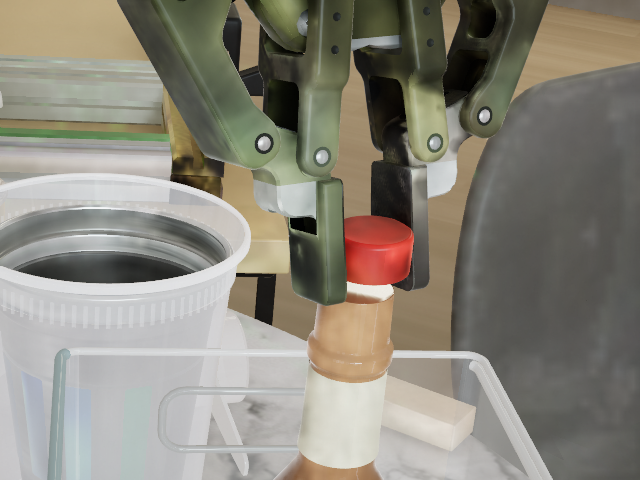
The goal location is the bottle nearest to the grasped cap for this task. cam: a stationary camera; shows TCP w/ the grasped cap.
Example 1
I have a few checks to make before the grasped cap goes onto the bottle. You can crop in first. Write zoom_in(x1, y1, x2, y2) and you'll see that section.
zoom_in(250, 170, 440, 360)
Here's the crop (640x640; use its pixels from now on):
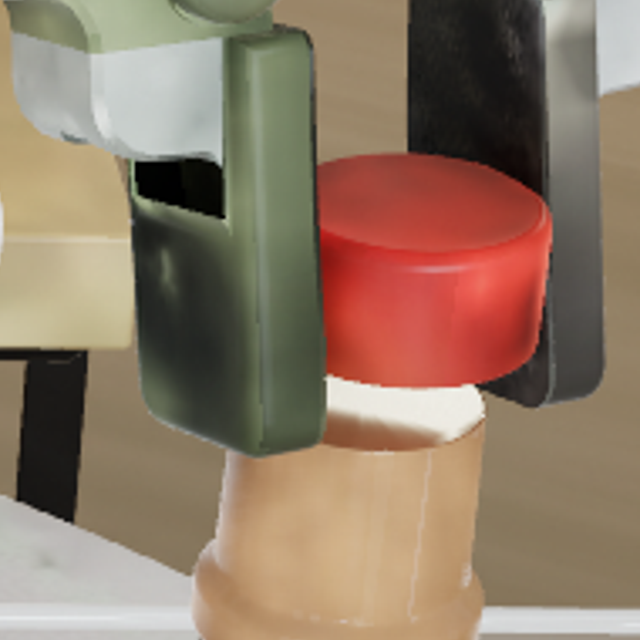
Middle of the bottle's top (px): (360, 395)
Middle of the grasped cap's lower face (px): (400, 330)
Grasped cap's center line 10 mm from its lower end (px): (406, 226)
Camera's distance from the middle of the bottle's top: 40.2 cm
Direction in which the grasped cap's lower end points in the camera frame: [-0.04, 0.92, 0.38]
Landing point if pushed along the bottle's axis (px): (393, 396)
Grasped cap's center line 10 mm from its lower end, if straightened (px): (412, 226)
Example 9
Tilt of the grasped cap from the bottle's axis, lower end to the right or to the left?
Right
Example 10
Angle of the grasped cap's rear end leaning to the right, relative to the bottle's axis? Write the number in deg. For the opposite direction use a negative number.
-3
